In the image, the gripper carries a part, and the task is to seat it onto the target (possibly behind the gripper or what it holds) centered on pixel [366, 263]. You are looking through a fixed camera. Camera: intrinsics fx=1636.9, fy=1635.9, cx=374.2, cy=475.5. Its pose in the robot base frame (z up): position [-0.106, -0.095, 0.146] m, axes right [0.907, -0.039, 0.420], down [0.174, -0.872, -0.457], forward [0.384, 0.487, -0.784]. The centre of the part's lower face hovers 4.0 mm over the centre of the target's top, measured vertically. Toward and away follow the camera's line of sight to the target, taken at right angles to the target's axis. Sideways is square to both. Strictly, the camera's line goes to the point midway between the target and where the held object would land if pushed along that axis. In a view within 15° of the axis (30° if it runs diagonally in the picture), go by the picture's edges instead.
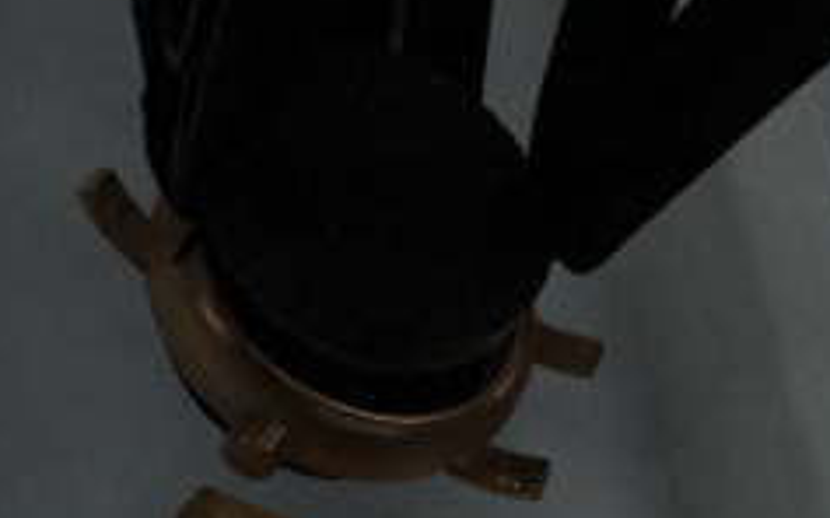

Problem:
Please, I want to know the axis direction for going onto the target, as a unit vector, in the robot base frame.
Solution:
[0.00, 0.00, -1.00]
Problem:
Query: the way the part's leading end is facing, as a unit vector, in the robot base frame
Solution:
[0.01, -0.01, -1.00]
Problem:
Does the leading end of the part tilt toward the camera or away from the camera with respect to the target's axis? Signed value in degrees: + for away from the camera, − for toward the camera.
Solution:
0
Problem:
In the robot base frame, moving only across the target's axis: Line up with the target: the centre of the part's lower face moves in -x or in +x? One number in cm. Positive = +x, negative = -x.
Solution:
0.19
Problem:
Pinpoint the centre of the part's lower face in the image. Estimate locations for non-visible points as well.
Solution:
[365, 225]
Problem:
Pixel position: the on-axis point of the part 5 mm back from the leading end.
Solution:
[386, 194]
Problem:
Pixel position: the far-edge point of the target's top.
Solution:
[445, 154]
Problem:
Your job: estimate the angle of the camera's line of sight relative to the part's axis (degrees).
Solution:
45 deg
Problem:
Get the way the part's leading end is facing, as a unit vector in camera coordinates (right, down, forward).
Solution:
[-0.41, 0.47, 0.78]
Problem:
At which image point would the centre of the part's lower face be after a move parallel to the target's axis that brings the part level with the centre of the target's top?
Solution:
[348, 248]
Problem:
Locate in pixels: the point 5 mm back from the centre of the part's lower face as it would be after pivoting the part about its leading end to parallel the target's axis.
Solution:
[387, 194]
